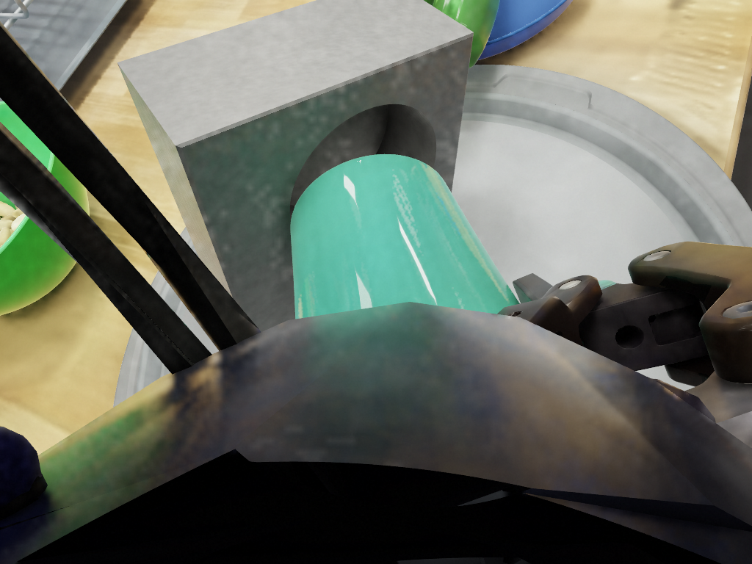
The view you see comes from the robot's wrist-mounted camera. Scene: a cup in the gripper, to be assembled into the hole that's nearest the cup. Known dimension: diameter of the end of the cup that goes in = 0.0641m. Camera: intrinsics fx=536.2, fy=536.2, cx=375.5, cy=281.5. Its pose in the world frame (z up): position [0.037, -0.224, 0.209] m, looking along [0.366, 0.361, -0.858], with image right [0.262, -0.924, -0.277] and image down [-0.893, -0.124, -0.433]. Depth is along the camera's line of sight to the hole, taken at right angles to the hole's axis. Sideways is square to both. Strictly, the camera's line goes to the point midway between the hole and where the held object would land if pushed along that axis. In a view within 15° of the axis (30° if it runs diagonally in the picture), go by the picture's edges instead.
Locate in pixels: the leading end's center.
(369, 210)

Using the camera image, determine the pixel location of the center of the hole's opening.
(367, 185)

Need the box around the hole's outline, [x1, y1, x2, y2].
[290, 104, 435, 253]

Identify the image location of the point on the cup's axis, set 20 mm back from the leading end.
(382, 252)

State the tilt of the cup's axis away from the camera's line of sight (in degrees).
49

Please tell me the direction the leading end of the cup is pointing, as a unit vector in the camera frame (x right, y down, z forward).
[-0.22, -0.80, 0.56]

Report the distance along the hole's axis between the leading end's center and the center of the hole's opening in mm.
10.7 mm

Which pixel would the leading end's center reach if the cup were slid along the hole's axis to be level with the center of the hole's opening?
(353, 193)

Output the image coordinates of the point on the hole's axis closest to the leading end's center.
(383, 201)

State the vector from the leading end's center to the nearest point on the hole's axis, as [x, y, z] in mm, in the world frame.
[4.7, -3.8, -1.2]

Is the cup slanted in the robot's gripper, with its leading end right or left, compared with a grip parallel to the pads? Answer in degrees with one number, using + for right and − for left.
1

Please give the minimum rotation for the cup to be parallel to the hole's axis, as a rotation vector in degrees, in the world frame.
[3, -3, 21]

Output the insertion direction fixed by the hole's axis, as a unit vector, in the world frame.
[0.62, 0.78, 0.00]

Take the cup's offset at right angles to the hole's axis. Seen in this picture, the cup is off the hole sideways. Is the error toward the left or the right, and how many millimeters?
Toward the left, 5.8 mm

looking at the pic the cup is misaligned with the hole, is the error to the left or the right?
to the left

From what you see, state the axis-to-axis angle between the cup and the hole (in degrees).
21
